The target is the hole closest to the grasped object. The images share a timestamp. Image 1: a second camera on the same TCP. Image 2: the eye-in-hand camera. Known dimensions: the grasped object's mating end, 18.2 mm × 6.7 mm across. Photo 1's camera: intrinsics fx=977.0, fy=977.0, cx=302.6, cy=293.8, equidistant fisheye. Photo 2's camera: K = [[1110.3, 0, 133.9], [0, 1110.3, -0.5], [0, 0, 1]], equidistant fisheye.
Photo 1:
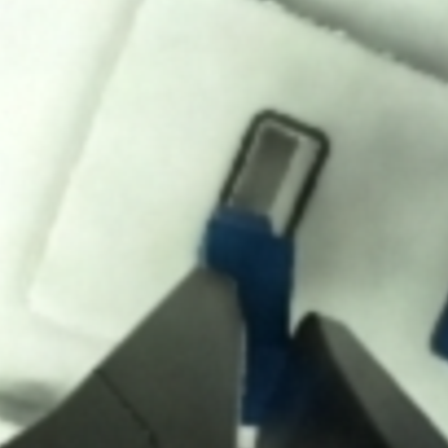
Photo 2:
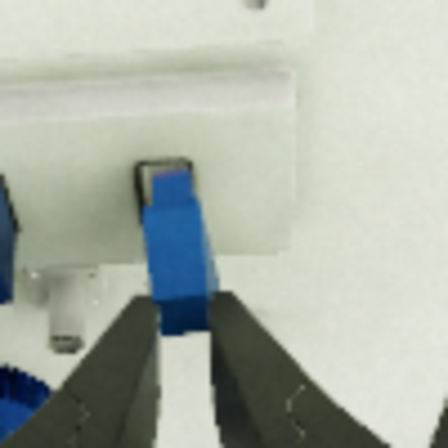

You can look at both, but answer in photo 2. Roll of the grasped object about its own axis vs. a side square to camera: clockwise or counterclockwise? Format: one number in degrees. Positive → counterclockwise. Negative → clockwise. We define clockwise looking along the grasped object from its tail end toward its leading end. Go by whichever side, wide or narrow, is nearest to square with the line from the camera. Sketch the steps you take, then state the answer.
Across its leading end, its midline runs from (162, 210) to (198, 204)
Square to the camera, that would run from (161, 208) to (199, 206)
So it's rolled about 9° counterclockwise
Answer: 9
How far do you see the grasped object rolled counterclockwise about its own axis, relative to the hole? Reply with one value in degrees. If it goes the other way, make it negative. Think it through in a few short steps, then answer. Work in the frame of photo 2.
Across its leading end, its midline runs from (162, 210) to (198, 204)
Matched to the hole, that would run from (161, 209) to (199, 206)
So it's rolled about 7° counterclockwise
Answer: 7
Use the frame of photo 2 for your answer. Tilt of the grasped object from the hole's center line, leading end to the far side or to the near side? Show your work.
If it were straight, the grasped object would be seen about 56° from end-on
It's seen about 44° from end-on
Its tail end leans 56 - 44 = 12° to the near side, so its leading end points to the far side
Answer: Far side
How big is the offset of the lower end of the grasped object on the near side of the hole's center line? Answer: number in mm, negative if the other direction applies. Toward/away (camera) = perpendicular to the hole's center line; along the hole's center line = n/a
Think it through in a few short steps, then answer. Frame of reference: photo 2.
Photo 2: leading end at (180, 207), hole at (166, 195)
Photo 1: leading end at (223, 276), hole at (263, 201)
Let g be the gap along the axis, d the offset away from photo 2's camera, and s the offset to the right in photo 2
s ≈ 2.5 mm
In photo 2 it looks 2.3 mm out along the axis: 0.82 g + 0.57 d = 2.3
In photo 1 it looks 10.0 mm across the axis (down is positive): -0.93 d + 0.35 s = 10.0
Solving: g = 9.6 mm, d = -9.8 mm
Answer: 9.8
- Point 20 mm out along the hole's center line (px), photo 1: (290, 228)
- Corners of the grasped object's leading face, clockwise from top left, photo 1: (217, 203), (270, 216), (230, 345), (179, 333)
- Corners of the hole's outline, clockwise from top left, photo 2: (142, 166), (183, 164), (188, 222), (150, 224)
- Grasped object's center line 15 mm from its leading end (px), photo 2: (183, 268)
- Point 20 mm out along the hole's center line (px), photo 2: (169, 285)
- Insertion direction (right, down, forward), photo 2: [-0.01, -0.71, 0.71]
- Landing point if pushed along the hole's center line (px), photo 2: (178, 164)
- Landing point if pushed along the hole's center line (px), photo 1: (215, 260)
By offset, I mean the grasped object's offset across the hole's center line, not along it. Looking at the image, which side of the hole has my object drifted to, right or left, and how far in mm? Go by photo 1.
Left, 6.4 mm
